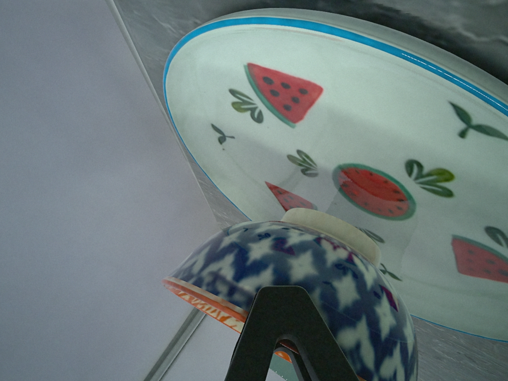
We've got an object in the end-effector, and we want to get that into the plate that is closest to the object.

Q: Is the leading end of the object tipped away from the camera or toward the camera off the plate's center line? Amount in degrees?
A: 0 degrees

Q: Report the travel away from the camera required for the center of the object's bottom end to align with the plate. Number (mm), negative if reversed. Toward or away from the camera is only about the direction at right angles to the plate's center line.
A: -8.6

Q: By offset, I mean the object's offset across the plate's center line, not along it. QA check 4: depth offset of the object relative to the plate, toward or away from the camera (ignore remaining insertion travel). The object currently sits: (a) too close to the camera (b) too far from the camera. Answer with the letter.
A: b

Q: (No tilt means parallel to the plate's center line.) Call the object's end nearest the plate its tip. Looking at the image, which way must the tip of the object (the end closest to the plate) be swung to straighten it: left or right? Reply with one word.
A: right

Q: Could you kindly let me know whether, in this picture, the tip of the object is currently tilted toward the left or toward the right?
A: The tip is tilted toward the left.
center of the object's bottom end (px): (332, 234)
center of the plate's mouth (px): (341, 215)
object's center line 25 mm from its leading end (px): (310, 280)
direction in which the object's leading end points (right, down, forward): [0.47, -0.82, 0.33]
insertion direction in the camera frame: [0.56, -0.76, 0.31]
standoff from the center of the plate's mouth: 7.4 mm
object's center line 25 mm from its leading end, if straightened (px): (305, 277)
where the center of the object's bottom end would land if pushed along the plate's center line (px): (339, 222)
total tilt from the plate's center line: 6 degrees
